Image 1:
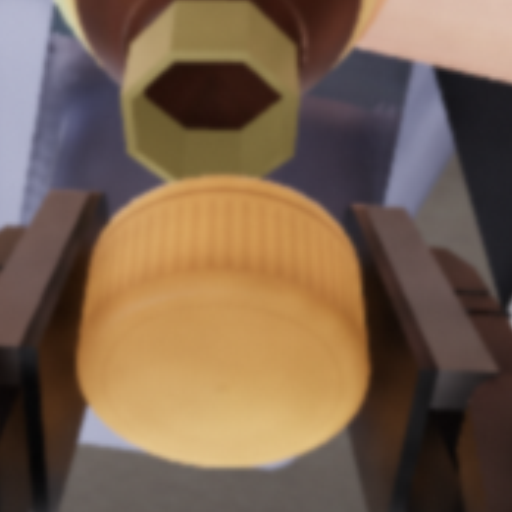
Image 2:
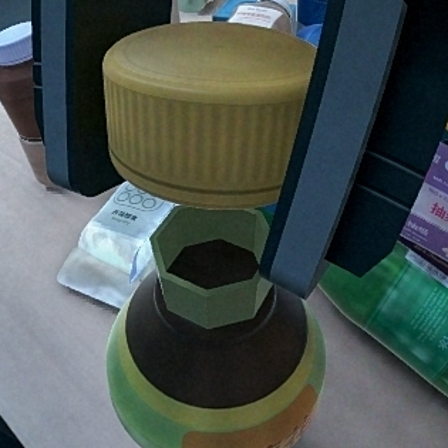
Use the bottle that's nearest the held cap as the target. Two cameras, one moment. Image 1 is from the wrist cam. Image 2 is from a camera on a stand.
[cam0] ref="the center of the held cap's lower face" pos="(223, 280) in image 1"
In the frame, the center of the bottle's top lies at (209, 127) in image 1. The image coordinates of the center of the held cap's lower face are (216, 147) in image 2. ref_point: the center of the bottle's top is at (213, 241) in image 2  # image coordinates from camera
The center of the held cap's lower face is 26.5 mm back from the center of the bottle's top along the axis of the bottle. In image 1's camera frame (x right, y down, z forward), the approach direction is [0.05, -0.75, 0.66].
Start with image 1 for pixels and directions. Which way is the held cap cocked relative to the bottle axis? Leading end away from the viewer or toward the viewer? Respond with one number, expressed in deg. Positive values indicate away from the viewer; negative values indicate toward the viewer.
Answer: +7.6
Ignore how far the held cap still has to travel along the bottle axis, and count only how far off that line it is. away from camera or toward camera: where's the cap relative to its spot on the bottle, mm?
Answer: away from camera, 1.8 mm
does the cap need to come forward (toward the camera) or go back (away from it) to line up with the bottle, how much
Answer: forward, 1.8 mm
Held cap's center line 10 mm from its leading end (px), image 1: (221, 343)
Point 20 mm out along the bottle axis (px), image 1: (203, 229)
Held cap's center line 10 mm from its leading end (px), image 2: (218, 88)
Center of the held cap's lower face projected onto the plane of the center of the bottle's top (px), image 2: (220, 253)
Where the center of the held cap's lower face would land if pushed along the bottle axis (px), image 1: (228, 138)
